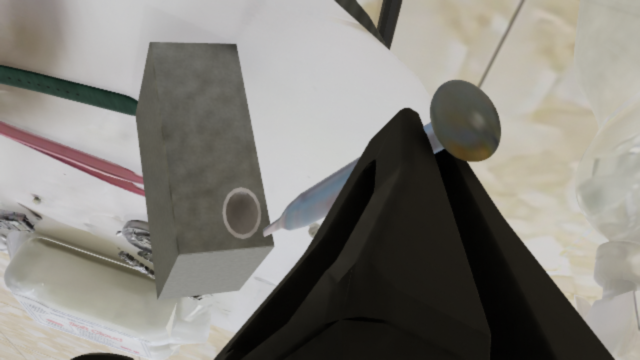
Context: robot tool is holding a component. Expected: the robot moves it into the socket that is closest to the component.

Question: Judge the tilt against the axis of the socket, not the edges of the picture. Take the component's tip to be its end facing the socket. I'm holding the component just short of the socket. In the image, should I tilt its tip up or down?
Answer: Down
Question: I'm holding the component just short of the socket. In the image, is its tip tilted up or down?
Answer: Up
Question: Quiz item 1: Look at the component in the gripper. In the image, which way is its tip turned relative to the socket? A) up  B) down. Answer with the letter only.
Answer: A
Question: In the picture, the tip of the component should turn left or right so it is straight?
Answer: right
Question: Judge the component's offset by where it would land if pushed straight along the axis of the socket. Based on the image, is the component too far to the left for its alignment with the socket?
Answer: No
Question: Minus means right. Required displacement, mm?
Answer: 7.3 mm
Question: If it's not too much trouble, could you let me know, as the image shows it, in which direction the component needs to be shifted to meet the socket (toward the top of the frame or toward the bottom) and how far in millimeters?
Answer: Toward the top of the frame, 7.1 mm
